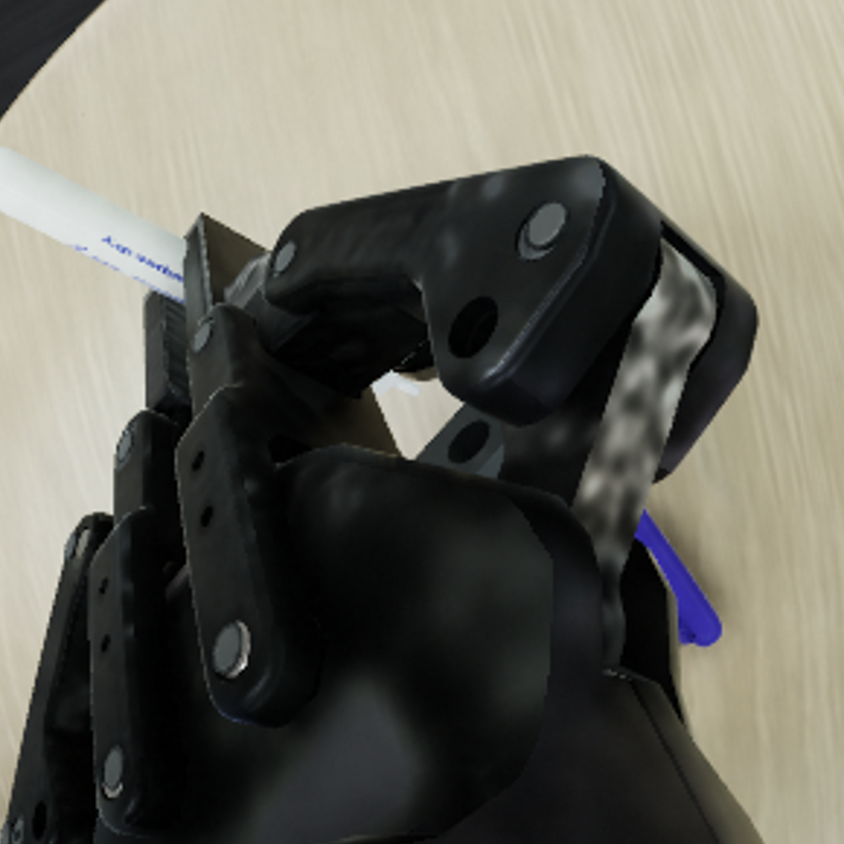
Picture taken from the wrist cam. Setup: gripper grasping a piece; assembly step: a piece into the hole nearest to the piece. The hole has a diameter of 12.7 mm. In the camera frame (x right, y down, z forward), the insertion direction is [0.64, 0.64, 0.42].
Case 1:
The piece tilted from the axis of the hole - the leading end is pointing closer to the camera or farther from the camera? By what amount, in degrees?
farther, 10°
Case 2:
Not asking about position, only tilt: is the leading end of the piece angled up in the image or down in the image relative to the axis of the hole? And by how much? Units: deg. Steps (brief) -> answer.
Leading end at [419, 392]
50 mm back along its center line: [229, 295]
If it were straight, that would be at [256, 236]
The difference has a component of 60.0 px down in the image
At about 5.14 px/mm, that's 60.0 / 5.14 = 11.7 mm
Its tail end leans asin(11.7 / 50) = 14° that way, so its leading end points up in the image
So: up, 14°
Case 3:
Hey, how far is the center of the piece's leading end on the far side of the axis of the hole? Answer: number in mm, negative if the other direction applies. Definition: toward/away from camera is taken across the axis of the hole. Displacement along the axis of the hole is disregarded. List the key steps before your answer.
Leading end at [419, 392], hole at [468, 441]
Gap along the axis ≈ 20.2 mm
Pushed straight in, it lands at [476, 446]
Its miss has a component of 8.4 px closer to the camera
Scale that way ≈ 2.25 px/mm
Offset = 8.4 / 2.25 = 3.7 mm
So: -3.7
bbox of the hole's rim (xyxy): [447, 420, 489, 464]
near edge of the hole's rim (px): [479, 451]
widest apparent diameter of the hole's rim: 54 px
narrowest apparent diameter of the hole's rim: 28 px
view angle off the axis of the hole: 59°
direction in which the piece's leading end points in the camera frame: [0.72, 0.39, 0.58]
